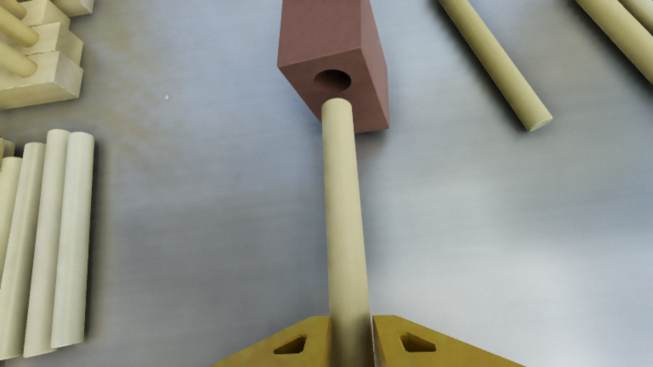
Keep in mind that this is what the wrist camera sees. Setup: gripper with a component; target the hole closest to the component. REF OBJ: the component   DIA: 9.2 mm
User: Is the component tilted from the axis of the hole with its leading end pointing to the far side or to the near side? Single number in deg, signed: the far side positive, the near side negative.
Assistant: 7
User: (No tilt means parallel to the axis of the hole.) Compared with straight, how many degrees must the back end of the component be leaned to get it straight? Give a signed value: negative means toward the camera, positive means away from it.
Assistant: +7°
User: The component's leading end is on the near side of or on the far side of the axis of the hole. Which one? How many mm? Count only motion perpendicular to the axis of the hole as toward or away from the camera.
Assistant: 0.8 mm to the far side
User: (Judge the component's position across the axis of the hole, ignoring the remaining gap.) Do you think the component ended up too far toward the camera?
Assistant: No
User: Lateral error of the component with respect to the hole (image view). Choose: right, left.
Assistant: Right
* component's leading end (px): (336, 106)
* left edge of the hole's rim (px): (313, 81)
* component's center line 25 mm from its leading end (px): (341, 181)
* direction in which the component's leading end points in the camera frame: [-0.04, -0.91, 0.41]
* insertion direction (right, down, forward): [0.03, -0.95, 0.30]
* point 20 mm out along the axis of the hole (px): (331, 140)
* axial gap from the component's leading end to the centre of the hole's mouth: 8.4 mm
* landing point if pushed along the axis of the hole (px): (336, 83)
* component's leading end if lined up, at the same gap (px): (332, 105)
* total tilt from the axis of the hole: 8°
